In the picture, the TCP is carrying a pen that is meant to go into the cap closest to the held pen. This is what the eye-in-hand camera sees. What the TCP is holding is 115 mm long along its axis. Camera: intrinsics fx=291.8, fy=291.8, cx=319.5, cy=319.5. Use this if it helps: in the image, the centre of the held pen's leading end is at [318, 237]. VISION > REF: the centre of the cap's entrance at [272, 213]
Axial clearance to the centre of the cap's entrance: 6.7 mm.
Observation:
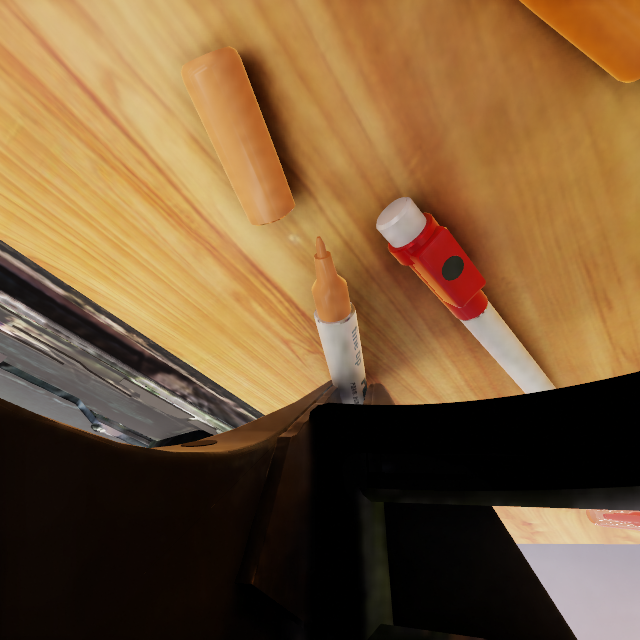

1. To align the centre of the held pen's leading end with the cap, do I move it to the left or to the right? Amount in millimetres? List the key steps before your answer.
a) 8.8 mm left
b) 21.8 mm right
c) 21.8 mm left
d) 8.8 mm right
Leading end at [318, 237], cap at [272, 213]
Gap along the axis ≈ 6.7 mm
Pushed straight in, it lands at [310, 211]
Its miss has a component of 35.8 px to the right
Scale that way ≈ 4.09 px/mm
Offset = 35.8 / 4.09 = 8.8 mm
Answer: a

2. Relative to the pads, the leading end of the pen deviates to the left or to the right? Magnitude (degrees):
0°

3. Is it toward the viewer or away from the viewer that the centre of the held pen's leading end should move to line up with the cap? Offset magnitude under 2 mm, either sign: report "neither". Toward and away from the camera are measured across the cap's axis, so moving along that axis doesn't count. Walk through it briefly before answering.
Leading end at [318, 237], cap at [272, 213]
Gap along the axis ≈ 6.7 mm
Pushed straight in, it lands at [310, 211]
Its miss has a component of 12.0 px toward the viewer
Scale that way ≈ 1.47 px/mm
Offset = 12.0 / 1.47 = 8.2 mm
Answer: away

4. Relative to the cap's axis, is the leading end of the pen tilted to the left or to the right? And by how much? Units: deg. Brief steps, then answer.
Leading end at [318, 237]
50 mm back along its center line: [345, 365]
If it were straight, that would be at [359, 360]
The difference has a component of 14.3 px to the left
At about 2.79 px/mm, that's 14.3 / 2.79 = 5.1 mm
Its back end leans asin(5.1 / 50) = 6° that way, so its leading end points to the right
Answer: right, 6°

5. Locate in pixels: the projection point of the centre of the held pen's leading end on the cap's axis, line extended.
[282, 237]
